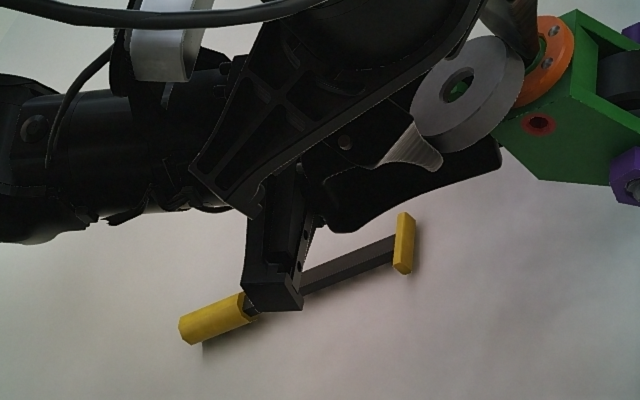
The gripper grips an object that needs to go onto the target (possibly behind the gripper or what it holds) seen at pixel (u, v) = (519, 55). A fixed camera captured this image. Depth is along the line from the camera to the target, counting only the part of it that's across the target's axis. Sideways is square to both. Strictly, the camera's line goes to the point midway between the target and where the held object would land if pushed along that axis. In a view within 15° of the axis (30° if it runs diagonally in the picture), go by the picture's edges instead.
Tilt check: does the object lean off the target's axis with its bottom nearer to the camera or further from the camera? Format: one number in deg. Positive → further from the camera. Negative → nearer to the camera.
-4
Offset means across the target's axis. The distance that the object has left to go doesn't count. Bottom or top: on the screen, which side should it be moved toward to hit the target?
top
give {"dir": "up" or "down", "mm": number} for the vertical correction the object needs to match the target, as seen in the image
{"dir": "up", "mm": 24}
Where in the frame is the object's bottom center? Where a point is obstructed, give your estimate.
[474, 102]
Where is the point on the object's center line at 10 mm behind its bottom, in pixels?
[457, 85]
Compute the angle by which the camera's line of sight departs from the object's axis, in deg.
60
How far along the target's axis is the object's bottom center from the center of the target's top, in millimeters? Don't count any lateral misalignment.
4 mm
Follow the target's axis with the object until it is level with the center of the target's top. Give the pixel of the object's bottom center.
[481, 108]
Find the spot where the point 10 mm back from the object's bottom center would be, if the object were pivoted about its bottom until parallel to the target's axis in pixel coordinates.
[458, 86]
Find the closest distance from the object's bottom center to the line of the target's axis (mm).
25
